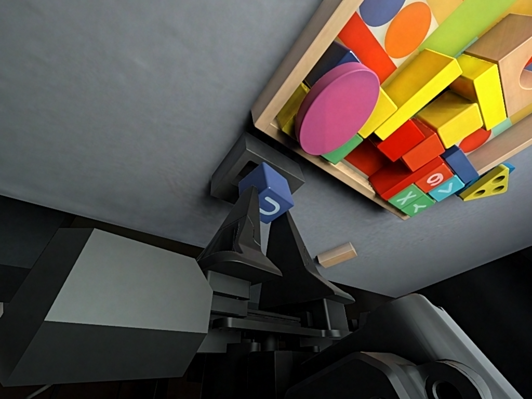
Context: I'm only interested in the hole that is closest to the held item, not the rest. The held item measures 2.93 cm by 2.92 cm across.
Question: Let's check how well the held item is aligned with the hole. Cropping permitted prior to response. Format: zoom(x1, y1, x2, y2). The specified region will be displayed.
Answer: zoom(220, 120, 330, 230)
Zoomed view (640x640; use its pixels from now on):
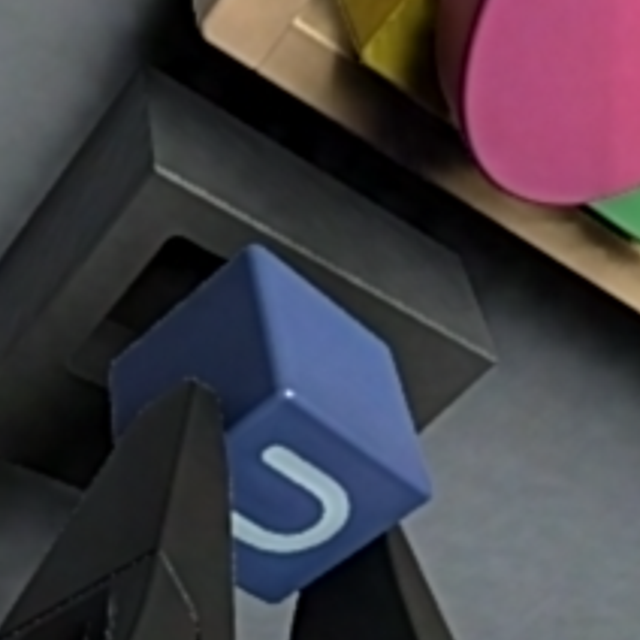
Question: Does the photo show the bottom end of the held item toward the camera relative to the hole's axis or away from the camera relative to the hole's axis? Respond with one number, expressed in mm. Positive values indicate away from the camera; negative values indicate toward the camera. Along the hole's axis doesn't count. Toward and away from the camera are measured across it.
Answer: -7
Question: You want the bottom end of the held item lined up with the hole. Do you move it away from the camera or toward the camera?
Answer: away
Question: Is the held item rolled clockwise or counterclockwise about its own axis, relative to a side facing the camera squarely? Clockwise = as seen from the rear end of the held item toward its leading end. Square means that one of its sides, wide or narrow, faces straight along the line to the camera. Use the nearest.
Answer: counterclockwise
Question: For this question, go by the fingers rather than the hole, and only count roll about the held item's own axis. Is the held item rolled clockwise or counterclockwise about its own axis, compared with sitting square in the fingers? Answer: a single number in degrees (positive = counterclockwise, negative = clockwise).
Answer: -1
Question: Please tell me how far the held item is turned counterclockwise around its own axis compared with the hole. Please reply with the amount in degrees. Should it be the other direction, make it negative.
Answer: -9
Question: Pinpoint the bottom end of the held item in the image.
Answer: (250, 356)
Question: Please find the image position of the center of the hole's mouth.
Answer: (198, 343)
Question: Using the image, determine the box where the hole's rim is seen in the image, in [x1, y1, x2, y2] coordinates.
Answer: [62, 231, 334, 438]
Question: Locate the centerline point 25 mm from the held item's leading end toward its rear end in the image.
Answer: (275, 485)
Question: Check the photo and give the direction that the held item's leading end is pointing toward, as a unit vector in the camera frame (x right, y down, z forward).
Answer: [-0.14, -0.71, 0.69]
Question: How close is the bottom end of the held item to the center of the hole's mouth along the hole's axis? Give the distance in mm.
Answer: 13 mm
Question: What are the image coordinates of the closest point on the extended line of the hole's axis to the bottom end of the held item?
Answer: (207, 402)
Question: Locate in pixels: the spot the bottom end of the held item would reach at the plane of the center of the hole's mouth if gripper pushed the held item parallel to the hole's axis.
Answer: (239, 298)
